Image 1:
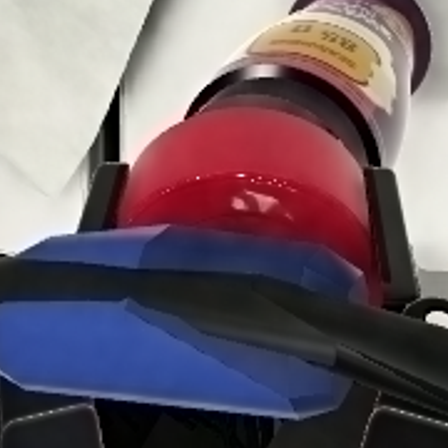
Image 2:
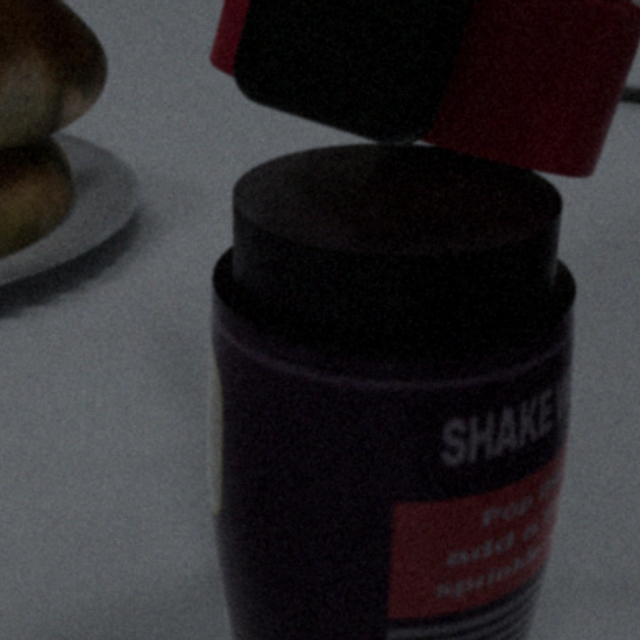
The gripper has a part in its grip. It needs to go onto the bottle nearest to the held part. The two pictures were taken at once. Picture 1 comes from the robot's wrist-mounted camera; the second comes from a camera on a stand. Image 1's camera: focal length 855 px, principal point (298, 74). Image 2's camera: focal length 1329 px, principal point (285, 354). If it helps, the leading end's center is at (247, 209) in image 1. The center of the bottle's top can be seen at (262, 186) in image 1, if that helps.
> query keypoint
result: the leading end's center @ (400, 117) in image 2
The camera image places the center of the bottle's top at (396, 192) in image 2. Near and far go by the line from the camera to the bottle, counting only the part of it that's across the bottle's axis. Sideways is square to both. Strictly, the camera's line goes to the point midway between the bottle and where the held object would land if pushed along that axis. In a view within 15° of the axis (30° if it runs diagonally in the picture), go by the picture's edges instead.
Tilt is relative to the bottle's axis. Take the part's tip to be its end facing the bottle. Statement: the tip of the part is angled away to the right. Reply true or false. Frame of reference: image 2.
false

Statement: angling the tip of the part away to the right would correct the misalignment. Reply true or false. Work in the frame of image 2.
true

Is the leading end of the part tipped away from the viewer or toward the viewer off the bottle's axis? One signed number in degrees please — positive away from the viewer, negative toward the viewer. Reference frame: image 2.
-12

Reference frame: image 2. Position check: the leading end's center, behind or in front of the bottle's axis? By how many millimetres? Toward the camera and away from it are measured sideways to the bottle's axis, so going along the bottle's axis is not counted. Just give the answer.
0.0 mm
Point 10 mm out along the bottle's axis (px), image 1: (247, 208)
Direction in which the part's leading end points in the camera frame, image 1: [-0.01, -0.51, 0.86]
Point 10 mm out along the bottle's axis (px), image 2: (399, 116)
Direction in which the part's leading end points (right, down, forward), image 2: [-0.27, 0.92, 0.27]
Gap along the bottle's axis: 10.0 mm
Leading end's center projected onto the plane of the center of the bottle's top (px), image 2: (396, 193)
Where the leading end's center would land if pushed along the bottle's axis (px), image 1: (262, 187)
